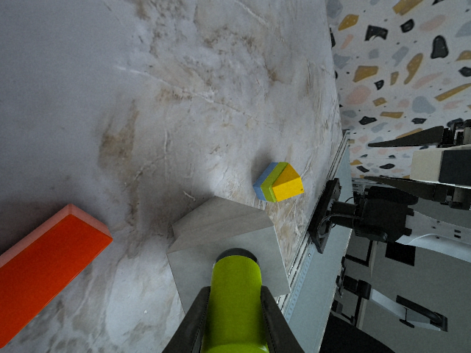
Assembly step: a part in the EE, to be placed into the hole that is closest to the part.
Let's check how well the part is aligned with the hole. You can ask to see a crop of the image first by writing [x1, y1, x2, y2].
[130, 183, 300, 353]
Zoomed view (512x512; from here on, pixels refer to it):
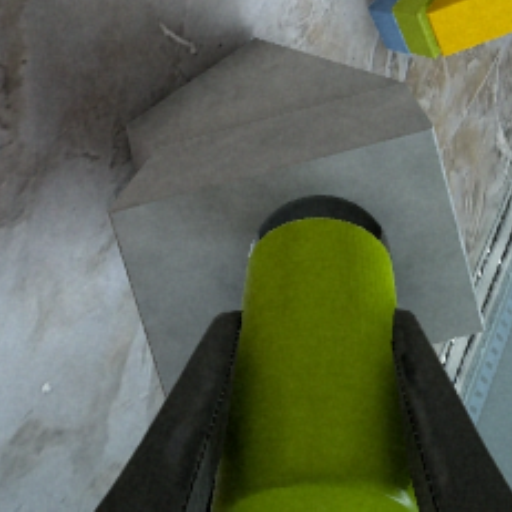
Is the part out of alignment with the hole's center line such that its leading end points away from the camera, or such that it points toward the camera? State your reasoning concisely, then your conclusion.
If it were straight, the part would be seen about 34° from end-on
It's seen about 54° from end-on
Its tail end leans 54 - 34 = 20° away from the camera, so its leading end points toward the camera
Final answer: toward
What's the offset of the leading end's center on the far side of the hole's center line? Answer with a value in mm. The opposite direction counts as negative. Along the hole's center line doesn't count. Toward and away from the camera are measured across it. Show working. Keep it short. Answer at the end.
Leading end at [319, 265], hole at [320, 264]
Gap along the axis ≈ 11.1 mm
Pushed straight in, it lands at [319, 233]
Its miss has a component of 31.0 px toward the camera
Scale that way ≈ 4.34 px/mm
Offset = 31.0 / 4.34 = 7.1 mm
Final answer: -7.1
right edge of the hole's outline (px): [392, 263]
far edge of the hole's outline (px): [321, 332]
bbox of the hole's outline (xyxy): [248, 195, 392, 332]
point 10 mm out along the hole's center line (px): [321, 296]
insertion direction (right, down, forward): [-0.01, -0.07, 1.00]
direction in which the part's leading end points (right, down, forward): [0.01, -0.41, 0.91]
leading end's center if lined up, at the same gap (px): [321, 300]
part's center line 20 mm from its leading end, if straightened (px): [321, 346]
